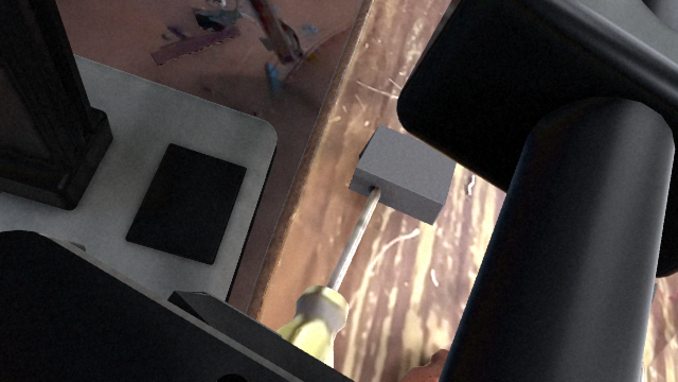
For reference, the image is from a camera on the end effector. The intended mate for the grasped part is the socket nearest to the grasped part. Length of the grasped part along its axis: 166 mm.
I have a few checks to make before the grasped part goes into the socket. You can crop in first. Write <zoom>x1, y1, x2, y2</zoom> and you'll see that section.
<zoom>310, 140, 420, 250</zoom>
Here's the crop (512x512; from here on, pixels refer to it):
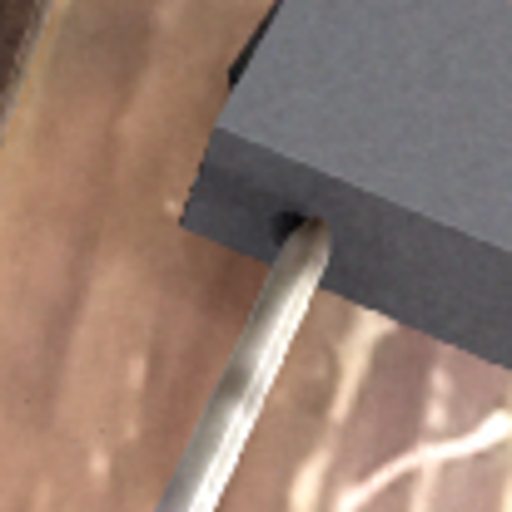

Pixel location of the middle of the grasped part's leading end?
[321, 220]

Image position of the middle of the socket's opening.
[292, 232]

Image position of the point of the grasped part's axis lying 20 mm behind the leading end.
[263, 340]

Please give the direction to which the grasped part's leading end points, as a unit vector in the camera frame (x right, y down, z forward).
[0.35, -0.61, 0.72]

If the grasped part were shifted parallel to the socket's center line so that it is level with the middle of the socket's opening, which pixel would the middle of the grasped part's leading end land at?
[323, 215]

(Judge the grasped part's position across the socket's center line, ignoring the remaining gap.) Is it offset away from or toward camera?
Toward

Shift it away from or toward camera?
Away
